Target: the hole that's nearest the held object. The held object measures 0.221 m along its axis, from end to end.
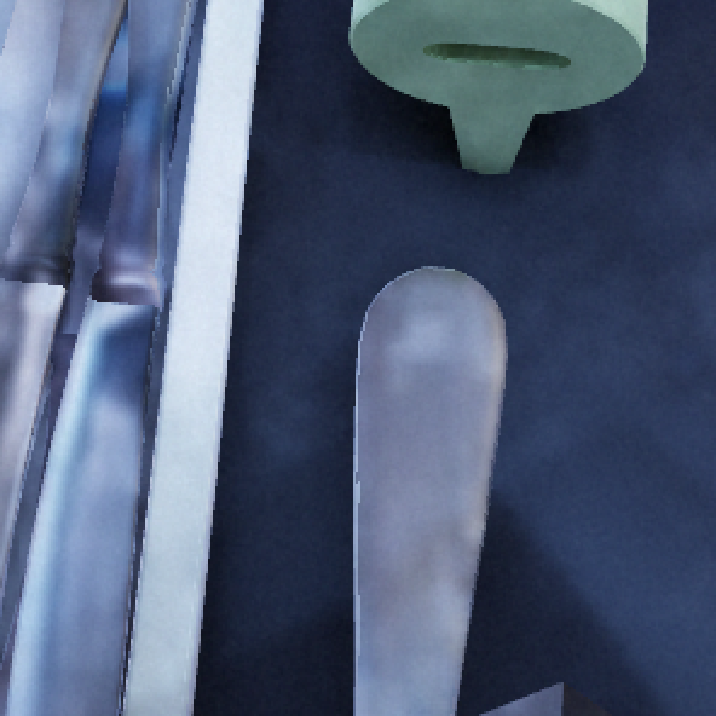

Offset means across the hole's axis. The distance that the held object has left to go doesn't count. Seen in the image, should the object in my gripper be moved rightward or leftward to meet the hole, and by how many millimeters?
Rightward, 6 mm
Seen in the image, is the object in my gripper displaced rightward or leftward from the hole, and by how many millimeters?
Leftward, 6 mm
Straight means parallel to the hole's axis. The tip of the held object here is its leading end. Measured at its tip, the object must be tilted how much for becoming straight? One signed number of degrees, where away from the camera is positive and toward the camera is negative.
-6°
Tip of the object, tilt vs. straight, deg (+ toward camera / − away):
-6°
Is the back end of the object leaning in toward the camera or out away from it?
toward
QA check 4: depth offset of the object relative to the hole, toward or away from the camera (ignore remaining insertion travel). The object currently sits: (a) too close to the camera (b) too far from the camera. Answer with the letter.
b
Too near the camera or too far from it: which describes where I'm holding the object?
Too far from it.
